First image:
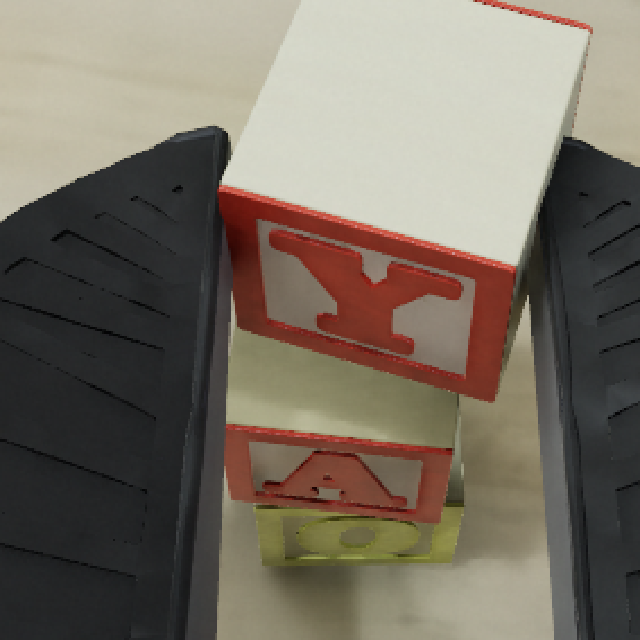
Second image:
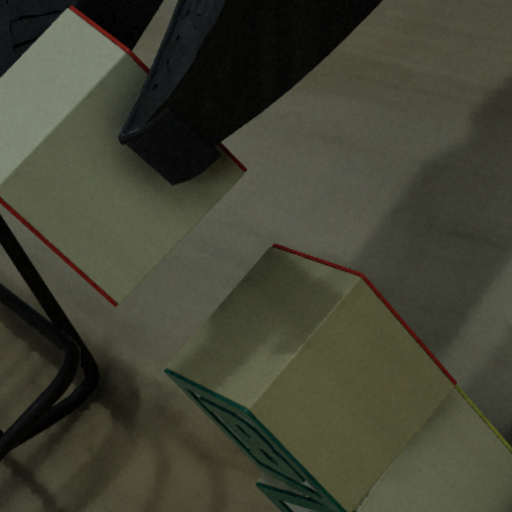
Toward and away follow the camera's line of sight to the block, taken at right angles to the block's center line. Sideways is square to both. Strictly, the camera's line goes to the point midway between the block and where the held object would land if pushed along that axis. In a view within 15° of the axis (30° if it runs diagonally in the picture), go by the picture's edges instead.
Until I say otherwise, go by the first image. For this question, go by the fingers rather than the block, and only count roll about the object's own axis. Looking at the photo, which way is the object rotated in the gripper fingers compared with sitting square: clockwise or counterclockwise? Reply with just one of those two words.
clockwise
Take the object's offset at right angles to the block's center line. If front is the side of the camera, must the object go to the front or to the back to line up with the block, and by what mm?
To the back, 1 mm.
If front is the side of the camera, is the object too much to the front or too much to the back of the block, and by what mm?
Too much to the front, 1 mm.
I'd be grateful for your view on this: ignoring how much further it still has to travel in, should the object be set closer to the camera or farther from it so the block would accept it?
farther
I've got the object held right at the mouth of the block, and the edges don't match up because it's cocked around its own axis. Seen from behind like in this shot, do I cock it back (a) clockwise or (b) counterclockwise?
b
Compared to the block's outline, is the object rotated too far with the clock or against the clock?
with
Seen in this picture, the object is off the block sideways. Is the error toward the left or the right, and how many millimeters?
Toward the right, 6 mm
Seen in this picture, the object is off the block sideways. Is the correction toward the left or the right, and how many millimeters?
Toward the left, 6 mm
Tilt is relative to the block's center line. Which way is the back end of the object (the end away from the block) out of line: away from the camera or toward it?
Away from the camera
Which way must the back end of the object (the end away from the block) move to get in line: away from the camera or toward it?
Toward it
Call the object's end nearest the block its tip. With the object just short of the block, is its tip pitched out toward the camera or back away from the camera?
Out toward the camera
